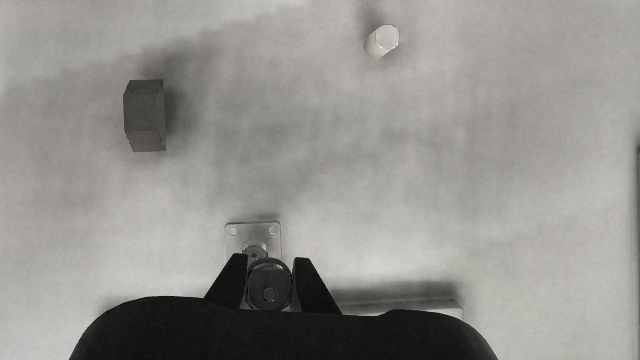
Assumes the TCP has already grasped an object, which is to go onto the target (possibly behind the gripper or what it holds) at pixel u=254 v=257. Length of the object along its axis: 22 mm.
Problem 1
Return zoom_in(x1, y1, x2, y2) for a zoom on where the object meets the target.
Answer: zoom_in(210, 220, 320, 330)
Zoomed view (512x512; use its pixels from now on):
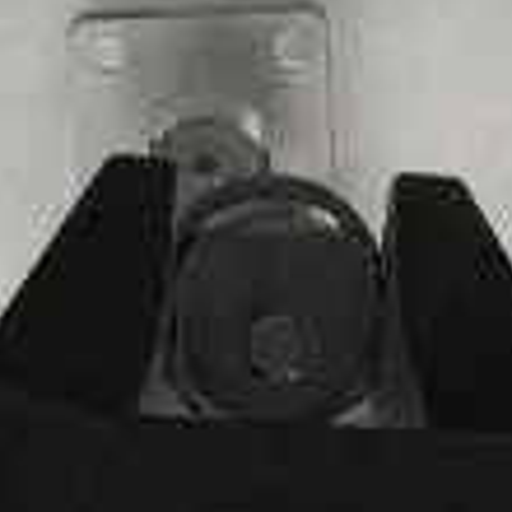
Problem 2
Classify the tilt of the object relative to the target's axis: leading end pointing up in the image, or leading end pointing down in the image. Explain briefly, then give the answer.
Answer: Leading end at (267, 289)
20 mm back along its center line: (276, 342)
If it were straight, that would be at (280, 358)
The difference has a component of 15.4 px up in the image
At about 17.89 px/mm, that's 15.4 / 17.89 = 0.9 mm
Its tail end leans asin(0.9 / 20) = 3° that way, so its leading end points down in the image
=> Down
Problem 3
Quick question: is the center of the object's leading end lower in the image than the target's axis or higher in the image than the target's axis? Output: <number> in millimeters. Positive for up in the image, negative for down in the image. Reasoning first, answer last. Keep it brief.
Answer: Leading end at (267, 289), target at (205, 176)
Gap along the axis ≈ 5.3 mm
Pushed straight on, it lands at (264, 273)
Its miss has a component of 98.0 px down in the image
Scale that way ≈ 15.67 px/mm
Offset = 98.0 / 15.67 = 6.3 mm
=> -6.3
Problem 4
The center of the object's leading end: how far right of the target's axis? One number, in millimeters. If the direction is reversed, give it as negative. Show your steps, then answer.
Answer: Leading end at (267, 289), target at (205, 176)
Gap along the axis ≈ 5.3 mm
Pushed straight on, it lands at (264, 273)
Its miss has a component of 58.8 px right
Scale that way ≈ 15.83 px/mm
Offset = 58.8 / 15.83 = 3.7 mm
=> 3.7
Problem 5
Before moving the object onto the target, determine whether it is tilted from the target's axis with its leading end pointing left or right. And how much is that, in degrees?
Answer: 1° right
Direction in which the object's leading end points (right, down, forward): [-0.10, 0.00, 0.99]
